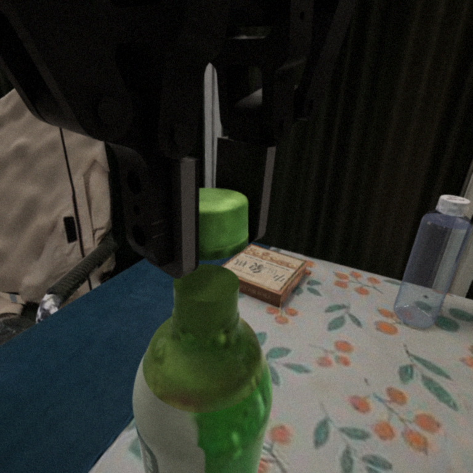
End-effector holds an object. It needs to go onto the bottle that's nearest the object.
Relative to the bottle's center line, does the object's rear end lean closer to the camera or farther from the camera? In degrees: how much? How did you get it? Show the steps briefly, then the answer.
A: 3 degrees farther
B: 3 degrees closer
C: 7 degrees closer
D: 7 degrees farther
Lower end at (207, 241)
10 mm back along its center line: (206, 216)
If it were straight, that would be at (207, 216)
The difference has a component of 0.5 px farther from the camera
At about 1.06 px/mm, that's 0.5 / 1.06 = 0.5 mm
Its rear end leans asin(0.5 / 10) = 3° that way, so its lower end points closer to the camera
=> A
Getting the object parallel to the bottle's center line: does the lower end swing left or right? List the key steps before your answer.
Lower end at (207, 241)
10 mm back along its center line: (206, 216)
If it were straight, that would be at (207, 216)
The difference has a component of 1.2 px left
At about 2.82 px/mm, that's 1.2 / 2.82 = 0.4 mm
Its rear end leans asin(0.4 / 10) = 2° that way, so its lower end points right
=> left
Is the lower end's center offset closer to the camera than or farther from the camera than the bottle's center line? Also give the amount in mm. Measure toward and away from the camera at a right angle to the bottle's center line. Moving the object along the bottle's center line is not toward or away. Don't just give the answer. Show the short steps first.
Lower end at (207, 241), bottle at (206, 280)
Gap along the axis ≈ 15.7 mm
Pushed straight on, it lands at (206, 278)
Its miss has a component of 2.9 px farther from the camera
Scale that way ≈ 1.43 px/mm
Offset = 2.9 / 1.43 = 2.0 mm
=> 2.0 mm farther
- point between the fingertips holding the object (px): (207, 231)
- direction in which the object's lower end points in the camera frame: [-0.01, 0.92, 0.39]
